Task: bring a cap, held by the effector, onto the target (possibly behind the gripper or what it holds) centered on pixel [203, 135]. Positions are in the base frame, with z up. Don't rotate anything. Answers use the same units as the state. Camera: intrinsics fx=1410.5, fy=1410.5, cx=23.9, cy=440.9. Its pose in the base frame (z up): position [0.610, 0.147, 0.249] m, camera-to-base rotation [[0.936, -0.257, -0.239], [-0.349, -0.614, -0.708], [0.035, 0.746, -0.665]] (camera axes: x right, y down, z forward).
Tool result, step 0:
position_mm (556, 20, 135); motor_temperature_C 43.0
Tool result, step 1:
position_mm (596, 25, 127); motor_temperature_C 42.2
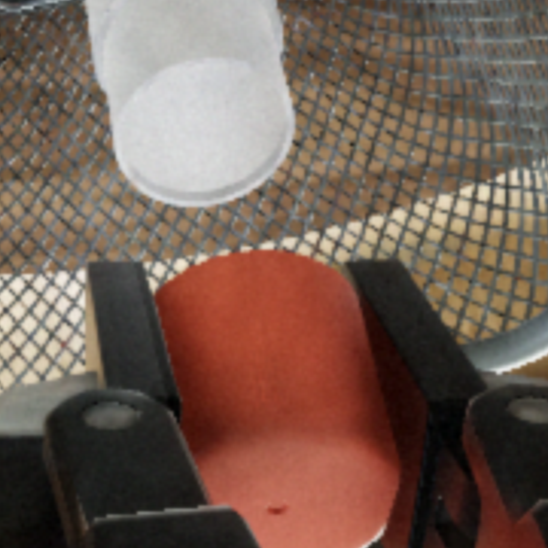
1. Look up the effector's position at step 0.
(556, 20, 135)
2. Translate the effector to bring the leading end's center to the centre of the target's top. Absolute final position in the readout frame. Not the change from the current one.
(596, 31, 96)
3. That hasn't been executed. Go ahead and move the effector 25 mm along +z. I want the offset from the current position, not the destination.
(0, 0, 25)
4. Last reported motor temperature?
42.2 C
